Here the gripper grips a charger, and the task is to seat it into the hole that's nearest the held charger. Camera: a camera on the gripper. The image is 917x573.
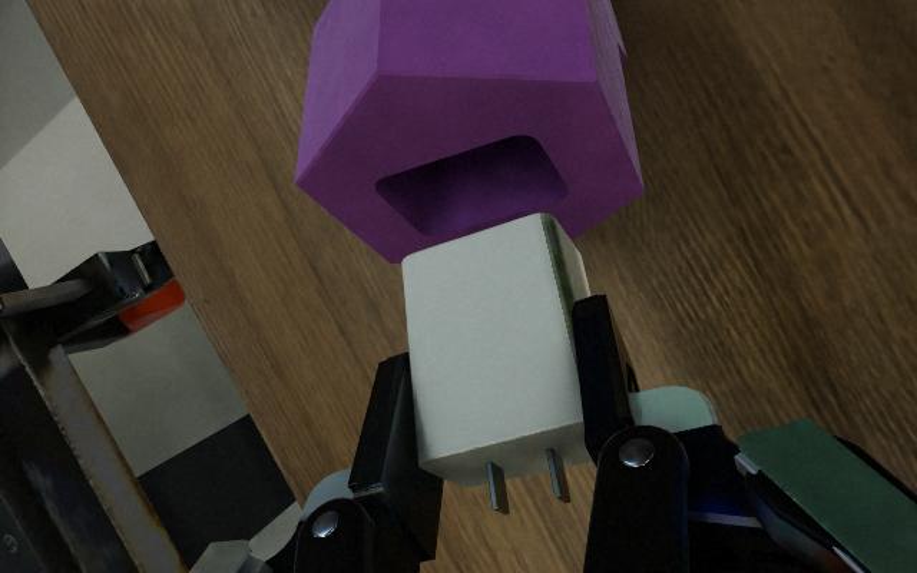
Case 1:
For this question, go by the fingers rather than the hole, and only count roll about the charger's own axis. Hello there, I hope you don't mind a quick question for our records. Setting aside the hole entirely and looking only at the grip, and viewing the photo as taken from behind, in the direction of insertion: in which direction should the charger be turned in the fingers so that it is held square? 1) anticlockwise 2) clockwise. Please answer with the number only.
2
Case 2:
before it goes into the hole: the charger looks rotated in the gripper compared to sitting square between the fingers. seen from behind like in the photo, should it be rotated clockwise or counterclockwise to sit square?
clockwise
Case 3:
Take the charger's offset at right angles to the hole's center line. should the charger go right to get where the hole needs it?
no
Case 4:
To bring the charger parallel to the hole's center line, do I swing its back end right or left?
left
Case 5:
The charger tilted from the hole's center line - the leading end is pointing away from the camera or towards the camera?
away
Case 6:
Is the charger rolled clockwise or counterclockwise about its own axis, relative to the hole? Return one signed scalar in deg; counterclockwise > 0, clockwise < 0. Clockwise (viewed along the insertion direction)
-1
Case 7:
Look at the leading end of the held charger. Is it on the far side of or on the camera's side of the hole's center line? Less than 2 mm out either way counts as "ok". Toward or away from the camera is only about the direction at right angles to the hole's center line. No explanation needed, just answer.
ok
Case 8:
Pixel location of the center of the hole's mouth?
[472, 190]
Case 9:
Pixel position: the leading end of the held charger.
[491, 258]
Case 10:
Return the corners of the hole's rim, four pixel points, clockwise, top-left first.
[367, 183], [532, 127], [573, 197], [425, 239]
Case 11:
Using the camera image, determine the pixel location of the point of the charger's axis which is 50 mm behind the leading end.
[523, 468]
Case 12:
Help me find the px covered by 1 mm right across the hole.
4.0
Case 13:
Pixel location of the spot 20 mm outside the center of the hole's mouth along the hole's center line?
[474, 259]
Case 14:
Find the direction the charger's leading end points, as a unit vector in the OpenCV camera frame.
[-0.10, -0.83, 0.55]
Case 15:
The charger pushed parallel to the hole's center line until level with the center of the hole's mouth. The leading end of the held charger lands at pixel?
[488, 188]
